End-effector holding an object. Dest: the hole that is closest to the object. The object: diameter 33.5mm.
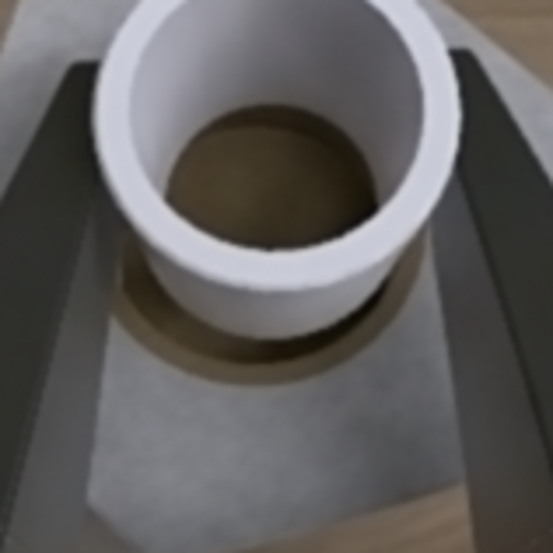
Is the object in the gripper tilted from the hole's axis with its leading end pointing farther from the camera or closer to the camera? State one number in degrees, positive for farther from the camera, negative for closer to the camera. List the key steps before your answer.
Leading end at (271, 205)
30 mm back along its center line: (275, 138)
If it were straight, that would be at (275, 118)
The difference has a component of 19.8 px closer to the camera
At about 9.39 px/mm, that's 19.8 / 9.39 = 2.1 mm
Its rear end leans asin(2.1 / 30) = 4° that way, so its leading end points farther from the camera
So: 4
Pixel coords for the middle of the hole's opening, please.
(255, 215)
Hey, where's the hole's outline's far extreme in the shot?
(260, 76)
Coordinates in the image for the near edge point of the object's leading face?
(265, 339)
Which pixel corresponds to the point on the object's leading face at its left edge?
(137, 201)
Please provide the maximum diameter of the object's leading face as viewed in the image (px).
268 px
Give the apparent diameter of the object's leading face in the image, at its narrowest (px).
258 px
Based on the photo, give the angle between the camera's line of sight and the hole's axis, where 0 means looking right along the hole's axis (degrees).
16°
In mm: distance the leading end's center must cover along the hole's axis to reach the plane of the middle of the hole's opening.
2.8 mm
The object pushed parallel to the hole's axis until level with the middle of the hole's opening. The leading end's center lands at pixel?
(270, 212)
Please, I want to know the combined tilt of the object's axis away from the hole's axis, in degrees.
4°
